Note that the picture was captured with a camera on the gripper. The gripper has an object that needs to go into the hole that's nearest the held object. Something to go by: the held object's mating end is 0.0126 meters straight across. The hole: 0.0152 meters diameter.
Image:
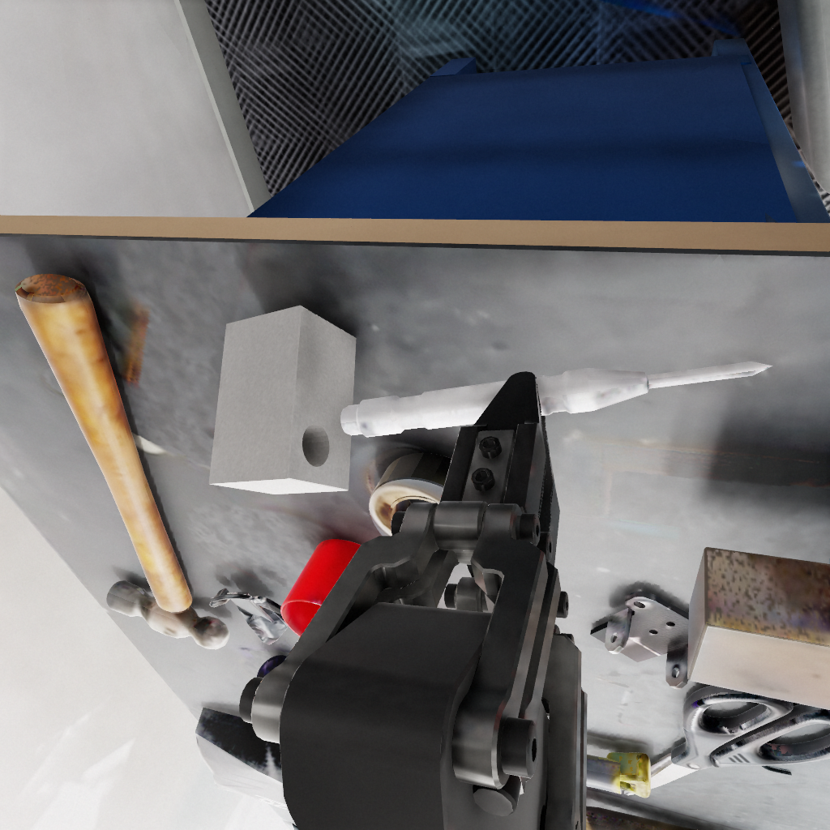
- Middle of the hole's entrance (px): [316, 445]
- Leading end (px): [345, 421]
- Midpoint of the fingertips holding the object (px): [528, 383]
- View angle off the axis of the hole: 51°
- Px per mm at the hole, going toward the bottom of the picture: 2.8
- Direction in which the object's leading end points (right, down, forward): [-0.94, 0.12, 0.33]
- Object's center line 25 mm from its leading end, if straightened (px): [408, 413]
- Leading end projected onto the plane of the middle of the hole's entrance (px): [312, 425]
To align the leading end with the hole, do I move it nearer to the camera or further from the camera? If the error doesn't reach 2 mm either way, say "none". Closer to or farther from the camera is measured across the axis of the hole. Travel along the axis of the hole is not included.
none
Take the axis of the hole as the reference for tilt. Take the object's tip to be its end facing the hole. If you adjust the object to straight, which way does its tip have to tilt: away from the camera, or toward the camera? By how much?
Away from the camera, 10 degrees
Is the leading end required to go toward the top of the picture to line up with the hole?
No
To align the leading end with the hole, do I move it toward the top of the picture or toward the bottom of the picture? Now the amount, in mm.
7.2 mm down
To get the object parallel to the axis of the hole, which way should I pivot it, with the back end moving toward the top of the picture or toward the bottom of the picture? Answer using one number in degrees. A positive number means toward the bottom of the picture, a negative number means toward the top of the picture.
1
